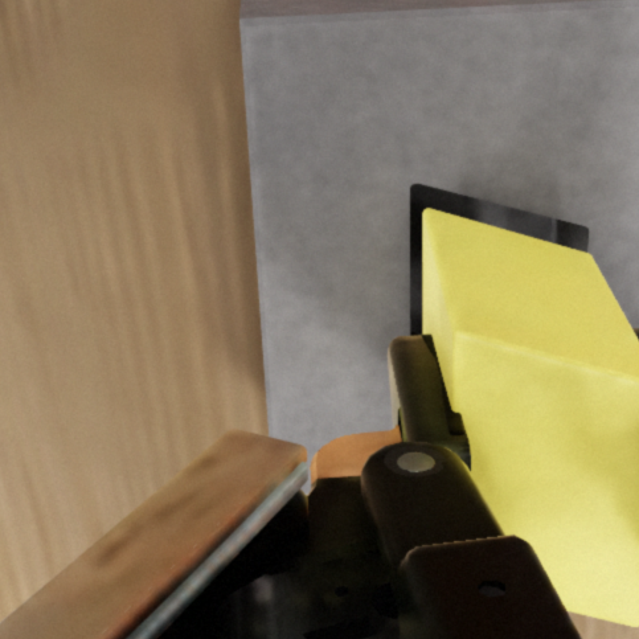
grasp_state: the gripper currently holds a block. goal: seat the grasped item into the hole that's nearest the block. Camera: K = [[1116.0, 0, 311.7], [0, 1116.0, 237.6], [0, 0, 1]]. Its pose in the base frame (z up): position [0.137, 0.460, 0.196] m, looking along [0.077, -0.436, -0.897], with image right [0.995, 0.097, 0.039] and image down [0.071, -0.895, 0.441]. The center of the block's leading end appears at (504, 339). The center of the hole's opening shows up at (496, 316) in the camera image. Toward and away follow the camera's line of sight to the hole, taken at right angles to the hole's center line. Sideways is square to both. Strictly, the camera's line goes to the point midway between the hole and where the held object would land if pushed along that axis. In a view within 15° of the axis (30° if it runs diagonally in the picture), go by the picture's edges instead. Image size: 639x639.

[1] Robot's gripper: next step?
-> Swing the block's tail end 3° away from the camera, pivoting on its leading end. Then guide it straight in.

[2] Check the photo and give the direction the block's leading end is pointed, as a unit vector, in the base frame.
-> [0.04, -0.04, -1.00]

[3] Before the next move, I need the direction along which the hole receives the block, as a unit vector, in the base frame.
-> [0.00, 0.00, -1.00]

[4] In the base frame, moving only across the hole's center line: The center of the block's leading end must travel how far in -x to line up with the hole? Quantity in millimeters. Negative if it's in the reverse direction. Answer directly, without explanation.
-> -0.4

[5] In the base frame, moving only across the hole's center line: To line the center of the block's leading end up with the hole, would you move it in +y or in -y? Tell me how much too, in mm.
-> -y, 0.3 mm
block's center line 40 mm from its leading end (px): (553, 488)
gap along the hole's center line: 8.1 mm
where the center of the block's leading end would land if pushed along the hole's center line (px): (494, 314)
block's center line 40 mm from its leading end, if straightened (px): (563, 499)
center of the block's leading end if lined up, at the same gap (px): (506, 341)
